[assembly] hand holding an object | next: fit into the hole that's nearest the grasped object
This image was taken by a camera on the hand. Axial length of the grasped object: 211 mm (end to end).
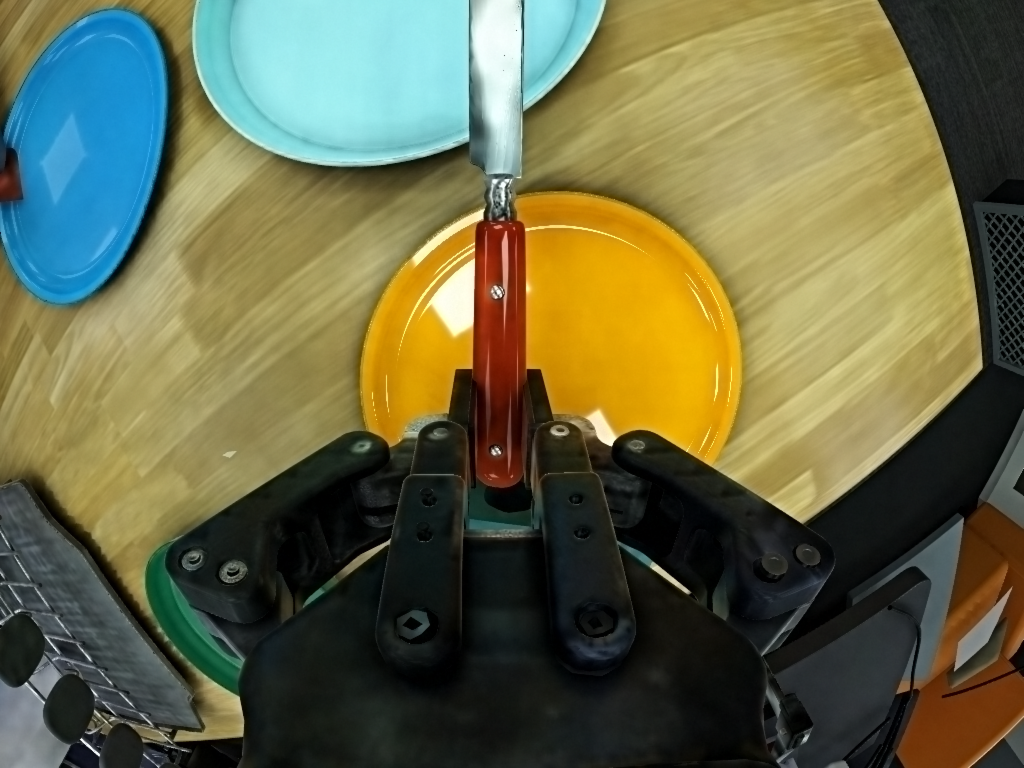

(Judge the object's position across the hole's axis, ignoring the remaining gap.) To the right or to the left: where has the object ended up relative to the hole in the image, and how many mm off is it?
To the left, 4 mm
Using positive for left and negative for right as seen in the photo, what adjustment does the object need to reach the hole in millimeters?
-4 mm
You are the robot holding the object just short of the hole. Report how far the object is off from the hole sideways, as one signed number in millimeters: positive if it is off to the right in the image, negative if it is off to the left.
-4 mm
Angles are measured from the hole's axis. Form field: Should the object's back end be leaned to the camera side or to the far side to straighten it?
The back end should be leaned 16° to the camera side.
